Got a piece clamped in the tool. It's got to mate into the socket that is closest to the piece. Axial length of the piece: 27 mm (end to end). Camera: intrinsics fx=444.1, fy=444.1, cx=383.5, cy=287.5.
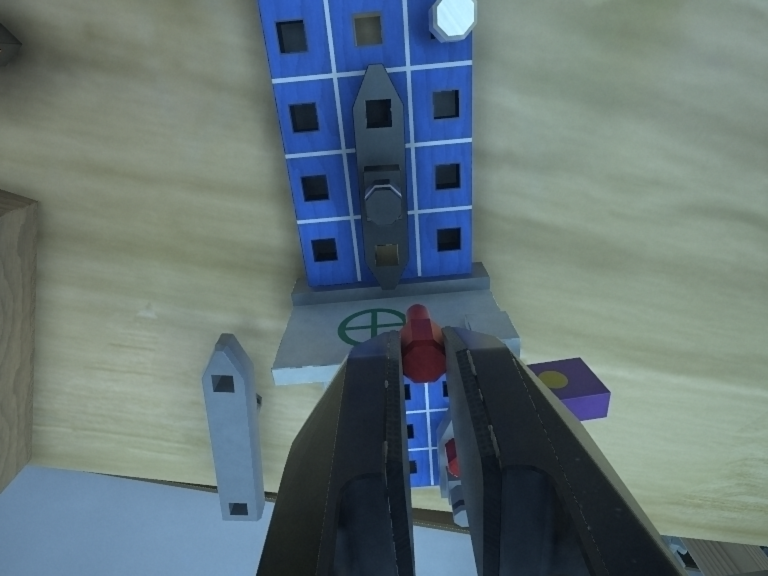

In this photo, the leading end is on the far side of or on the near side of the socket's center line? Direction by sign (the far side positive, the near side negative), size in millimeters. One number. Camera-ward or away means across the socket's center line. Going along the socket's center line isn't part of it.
4.4

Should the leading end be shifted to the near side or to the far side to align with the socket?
Near side
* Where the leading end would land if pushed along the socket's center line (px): x=409, y=265
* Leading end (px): x=416, y=310
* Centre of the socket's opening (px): x=386, y=255
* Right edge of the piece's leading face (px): x=426, y=309
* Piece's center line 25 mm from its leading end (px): x=423, y=359
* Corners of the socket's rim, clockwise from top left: x=374, y=245, x=397, y=244, x=398, y=265, x=375, y=266
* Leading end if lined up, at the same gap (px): x=388, y=299
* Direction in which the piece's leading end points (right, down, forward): [0.01, -0.39, 0.92]

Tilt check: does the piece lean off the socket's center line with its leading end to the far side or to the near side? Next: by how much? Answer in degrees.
Far side, 4°
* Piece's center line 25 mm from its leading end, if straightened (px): x=425, y=365

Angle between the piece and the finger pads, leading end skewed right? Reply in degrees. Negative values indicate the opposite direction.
0

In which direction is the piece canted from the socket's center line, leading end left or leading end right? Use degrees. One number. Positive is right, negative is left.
1
